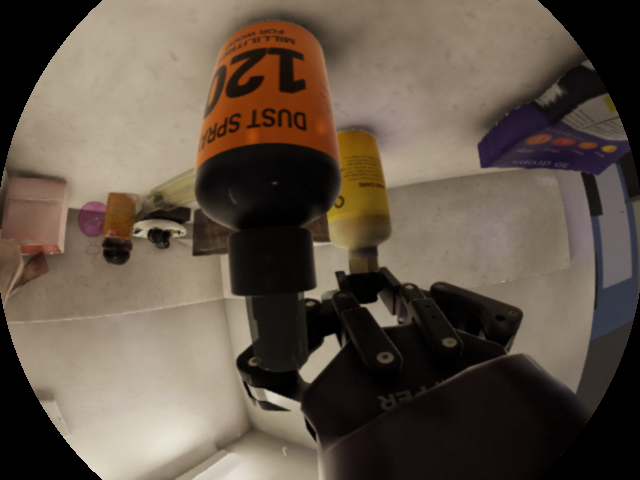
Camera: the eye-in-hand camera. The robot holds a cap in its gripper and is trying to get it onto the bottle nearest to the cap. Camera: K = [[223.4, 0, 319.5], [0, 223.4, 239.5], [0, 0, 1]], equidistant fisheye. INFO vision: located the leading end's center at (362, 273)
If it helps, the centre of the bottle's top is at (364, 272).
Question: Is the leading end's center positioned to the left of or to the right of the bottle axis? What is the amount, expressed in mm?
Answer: Left, 1.6 mm
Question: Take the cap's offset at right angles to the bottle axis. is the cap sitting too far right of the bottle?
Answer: no
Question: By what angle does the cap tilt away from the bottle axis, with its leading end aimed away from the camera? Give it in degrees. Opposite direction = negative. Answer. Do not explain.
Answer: 1
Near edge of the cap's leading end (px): (362, 274)
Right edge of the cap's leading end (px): (381, 271)
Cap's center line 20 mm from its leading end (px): (364, 300)
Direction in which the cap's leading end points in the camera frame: [-0.09, -0.99, 0.11]
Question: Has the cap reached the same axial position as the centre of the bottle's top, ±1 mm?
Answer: Yes
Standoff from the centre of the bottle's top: 0.8 mm
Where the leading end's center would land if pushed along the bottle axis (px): (362, 272)
